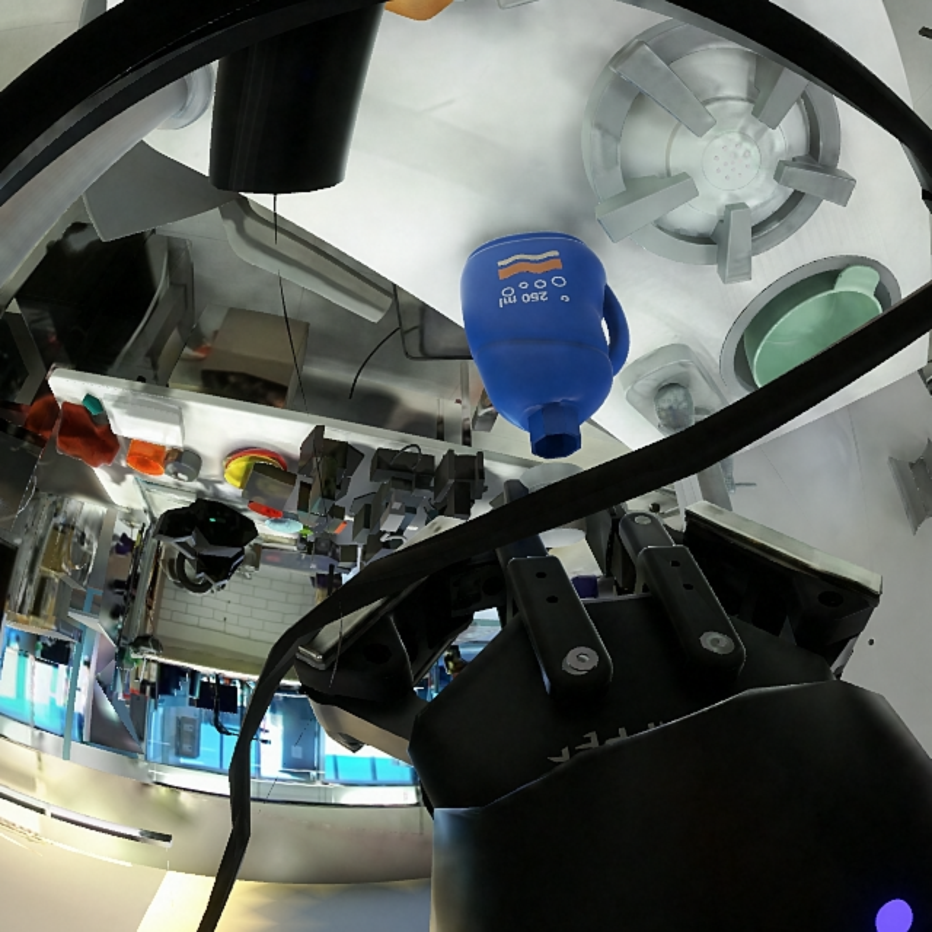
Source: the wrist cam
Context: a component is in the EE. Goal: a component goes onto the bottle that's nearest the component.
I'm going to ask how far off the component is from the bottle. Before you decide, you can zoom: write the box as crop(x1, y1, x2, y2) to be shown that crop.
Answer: crop(470, 410, 620, 560)
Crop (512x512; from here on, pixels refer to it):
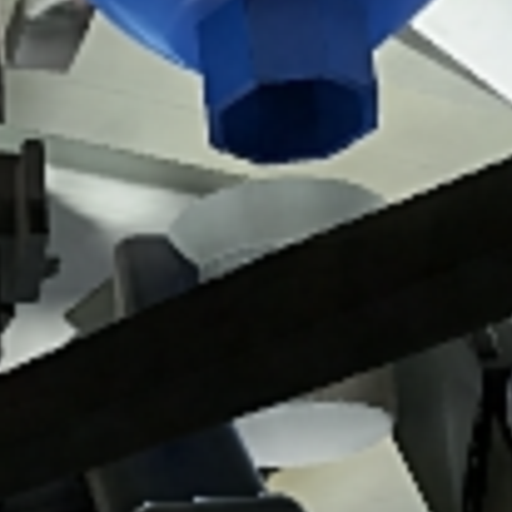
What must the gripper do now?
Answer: Shift the component 3 mm right and 4 mm closer to the camera. Then guide it straight on.
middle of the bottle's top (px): (293, 120)
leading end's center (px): (281, 230)
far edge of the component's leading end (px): (288, 281)
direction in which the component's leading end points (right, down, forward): [-0.02, -0.87, 0.49]
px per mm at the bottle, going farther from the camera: 4.8
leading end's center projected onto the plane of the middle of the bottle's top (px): (270, 143)
